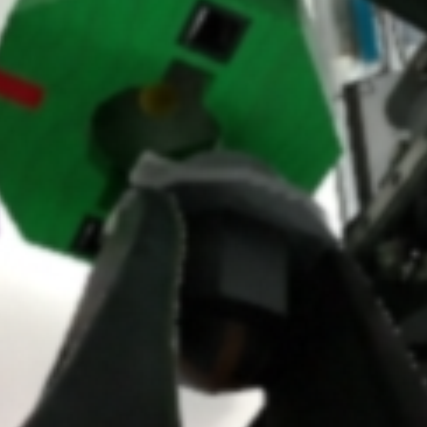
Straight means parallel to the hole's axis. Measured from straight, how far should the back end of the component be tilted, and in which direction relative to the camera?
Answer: 10°, toward the camera
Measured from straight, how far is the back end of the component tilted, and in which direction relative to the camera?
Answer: 10°, away from the camera
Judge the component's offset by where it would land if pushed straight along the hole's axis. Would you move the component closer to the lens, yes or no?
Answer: Yes
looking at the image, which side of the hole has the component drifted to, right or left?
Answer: right
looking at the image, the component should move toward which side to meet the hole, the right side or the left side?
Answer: the left side
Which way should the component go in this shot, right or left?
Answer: It should go left.
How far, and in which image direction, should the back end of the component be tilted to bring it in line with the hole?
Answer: 3° to the right
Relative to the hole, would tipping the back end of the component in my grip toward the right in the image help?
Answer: Yes
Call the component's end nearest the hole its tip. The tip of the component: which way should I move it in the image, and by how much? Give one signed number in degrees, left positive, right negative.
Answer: 3°
